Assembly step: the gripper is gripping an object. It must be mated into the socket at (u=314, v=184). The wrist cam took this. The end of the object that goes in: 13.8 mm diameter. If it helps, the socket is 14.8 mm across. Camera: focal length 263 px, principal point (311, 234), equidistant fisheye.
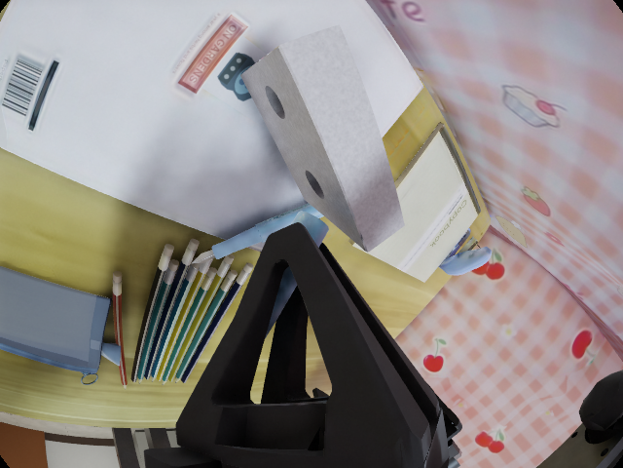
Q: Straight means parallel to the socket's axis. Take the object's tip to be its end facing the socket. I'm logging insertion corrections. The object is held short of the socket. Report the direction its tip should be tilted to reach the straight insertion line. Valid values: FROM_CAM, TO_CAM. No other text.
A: TO_CAM

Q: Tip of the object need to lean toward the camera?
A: Yes

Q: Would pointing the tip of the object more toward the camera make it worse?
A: No

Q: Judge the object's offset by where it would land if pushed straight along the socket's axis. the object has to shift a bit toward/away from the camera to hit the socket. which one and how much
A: away, 11.0 mm

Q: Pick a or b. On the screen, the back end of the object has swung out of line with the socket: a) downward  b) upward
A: a

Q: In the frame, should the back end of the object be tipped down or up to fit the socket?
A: up

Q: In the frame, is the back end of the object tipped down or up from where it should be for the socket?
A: down

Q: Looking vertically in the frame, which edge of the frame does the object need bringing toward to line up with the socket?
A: The top edge
